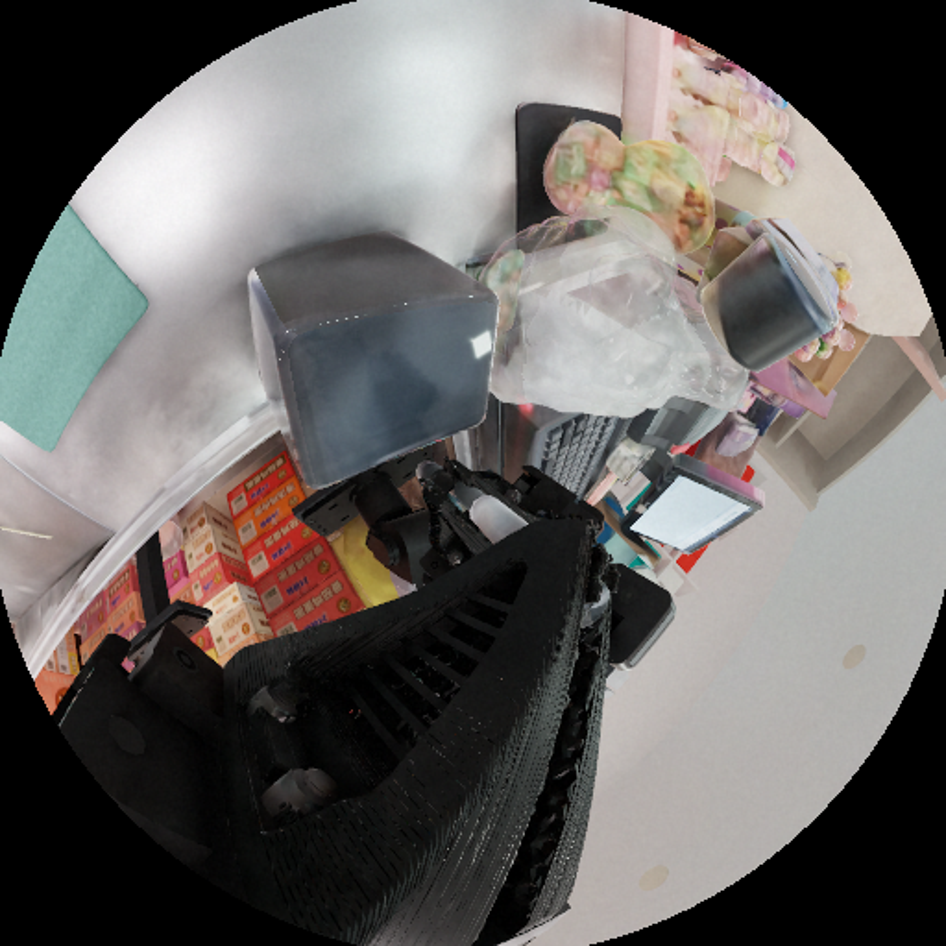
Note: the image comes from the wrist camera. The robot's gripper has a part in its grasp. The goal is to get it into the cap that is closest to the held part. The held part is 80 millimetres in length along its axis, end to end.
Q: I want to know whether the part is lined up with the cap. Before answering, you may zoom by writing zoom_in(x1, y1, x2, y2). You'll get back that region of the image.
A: zoom_in(350, 420, 540, 610)
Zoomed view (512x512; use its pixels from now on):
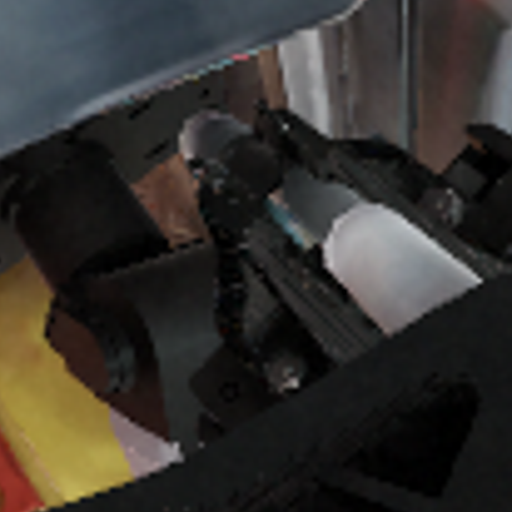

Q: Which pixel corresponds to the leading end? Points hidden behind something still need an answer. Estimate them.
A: (306, 189)

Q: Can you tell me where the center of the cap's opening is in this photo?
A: (251, 170)

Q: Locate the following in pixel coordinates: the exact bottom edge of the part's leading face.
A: (306, 215)

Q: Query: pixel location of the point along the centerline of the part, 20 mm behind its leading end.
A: (353, 233)

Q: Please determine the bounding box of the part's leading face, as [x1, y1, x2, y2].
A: [280, 162, 332, 215]

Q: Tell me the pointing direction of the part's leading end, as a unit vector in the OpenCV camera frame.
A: [-0.31, -0.23, 0.92]

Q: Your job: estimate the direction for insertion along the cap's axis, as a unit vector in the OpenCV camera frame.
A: [-0.37, -0.18, 0.91]

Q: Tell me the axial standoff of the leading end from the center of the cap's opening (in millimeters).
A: 7.4

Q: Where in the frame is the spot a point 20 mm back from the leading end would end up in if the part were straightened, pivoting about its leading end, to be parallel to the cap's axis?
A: (362, 225)

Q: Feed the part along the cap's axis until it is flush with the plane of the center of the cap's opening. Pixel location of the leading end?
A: (289, 178)

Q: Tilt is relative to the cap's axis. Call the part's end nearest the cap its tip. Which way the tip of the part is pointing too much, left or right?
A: It points too much to the right.

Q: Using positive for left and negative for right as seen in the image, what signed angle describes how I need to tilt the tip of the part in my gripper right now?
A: 3°

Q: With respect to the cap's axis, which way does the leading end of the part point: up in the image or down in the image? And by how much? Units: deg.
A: 3° up

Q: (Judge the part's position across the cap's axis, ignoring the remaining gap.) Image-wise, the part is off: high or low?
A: Low

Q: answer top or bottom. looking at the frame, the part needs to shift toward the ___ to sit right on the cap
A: top
